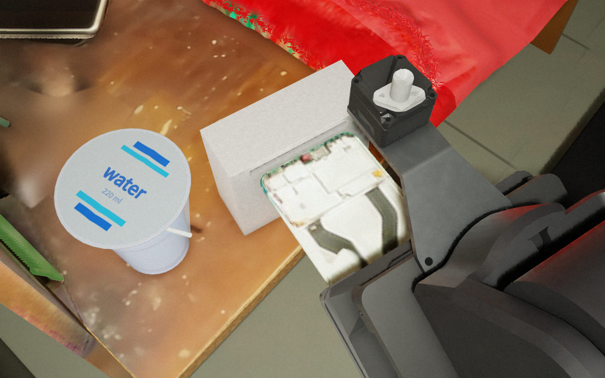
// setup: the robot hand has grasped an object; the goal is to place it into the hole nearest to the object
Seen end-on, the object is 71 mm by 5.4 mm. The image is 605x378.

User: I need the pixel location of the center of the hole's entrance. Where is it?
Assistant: (300, 147)
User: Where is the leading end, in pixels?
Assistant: (304, 154)
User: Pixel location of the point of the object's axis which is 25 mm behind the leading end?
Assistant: (325, 182)
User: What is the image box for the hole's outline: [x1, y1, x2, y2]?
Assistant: [249, 119, 348, 176]
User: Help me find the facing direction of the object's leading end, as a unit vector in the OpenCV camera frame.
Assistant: [-0.52, -0.71, 0.47]
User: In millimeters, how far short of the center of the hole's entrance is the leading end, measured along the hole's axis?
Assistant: 1.0 mm
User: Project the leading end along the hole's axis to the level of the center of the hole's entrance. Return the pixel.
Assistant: (303, 153)
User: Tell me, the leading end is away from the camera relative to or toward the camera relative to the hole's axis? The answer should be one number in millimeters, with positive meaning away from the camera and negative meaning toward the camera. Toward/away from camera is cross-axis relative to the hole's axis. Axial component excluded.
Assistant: +9.0
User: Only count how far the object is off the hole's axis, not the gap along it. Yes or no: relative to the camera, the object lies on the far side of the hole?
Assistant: Yes
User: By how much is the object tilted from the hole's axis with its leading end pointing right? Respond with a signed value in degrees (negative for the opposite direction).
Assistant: -2
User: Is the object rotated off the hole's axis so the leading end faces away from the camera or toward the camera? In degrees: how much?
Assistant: away, 4°
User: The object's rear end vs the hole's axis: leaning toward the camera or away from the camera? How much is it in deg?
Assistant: toward, 4°
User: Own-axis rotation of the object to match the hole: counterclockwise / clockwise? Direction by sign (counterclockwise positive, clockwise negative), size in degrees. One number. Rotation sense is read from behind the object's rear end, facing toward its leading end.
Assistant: +1
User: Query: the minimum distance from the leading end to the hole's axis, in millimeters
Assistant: 9.0 mm
